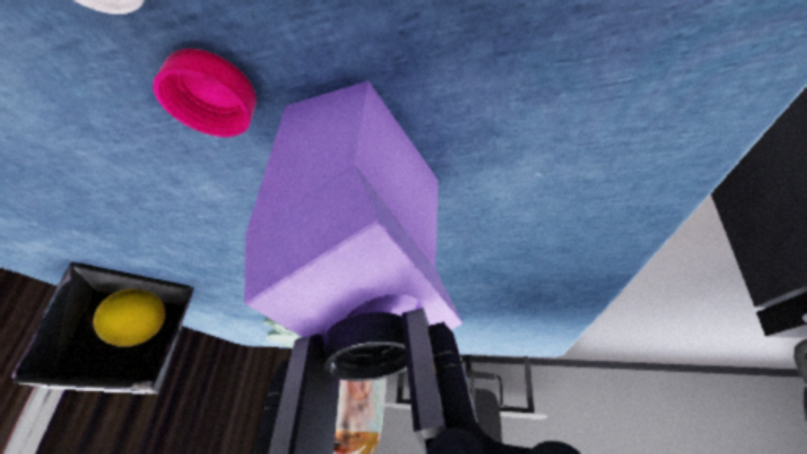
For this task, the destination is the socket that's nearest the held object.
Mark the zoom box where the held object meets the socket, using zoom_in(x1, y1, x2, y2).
zoom_in(280, 230, 480, 430)
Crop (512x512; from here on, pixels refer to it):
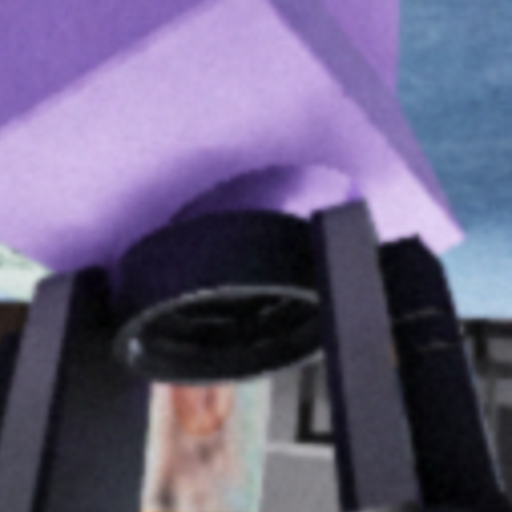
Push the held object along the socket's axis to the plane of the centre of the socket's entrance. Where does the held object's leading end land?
x=220, y=240
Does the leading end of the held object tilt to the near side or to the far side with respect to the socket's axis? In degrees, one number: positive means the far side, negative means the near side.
-5
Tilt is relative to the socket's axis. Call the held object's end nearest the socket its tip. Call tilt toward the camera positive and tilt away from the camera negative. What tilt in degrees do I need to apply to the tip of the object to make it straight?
-5°
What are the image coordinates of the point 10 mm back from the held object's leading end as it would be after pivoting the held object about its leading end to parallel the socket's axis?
x=245, y=330
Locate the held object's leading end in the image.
x=226, y=261
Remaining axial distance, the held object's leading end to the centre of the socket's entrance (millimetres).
3 mm
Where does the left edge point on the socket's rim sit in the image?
x=154, y=275
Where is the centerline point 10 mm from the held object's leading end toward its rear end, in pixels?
x=232, y=337
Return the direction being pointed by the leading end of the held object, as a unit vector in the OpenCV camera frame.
[-0.14, -0.73, 0.67]
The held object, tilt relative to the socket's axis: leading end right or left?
right
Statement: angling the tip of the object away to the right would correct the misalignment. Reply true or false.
false
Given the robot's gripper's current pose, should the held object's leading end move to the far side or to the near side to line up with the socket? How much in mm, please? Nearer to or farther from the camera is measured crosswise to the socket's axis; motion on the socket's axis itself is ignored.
3 mm to the far side
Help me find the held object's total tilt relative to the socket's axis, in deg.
11
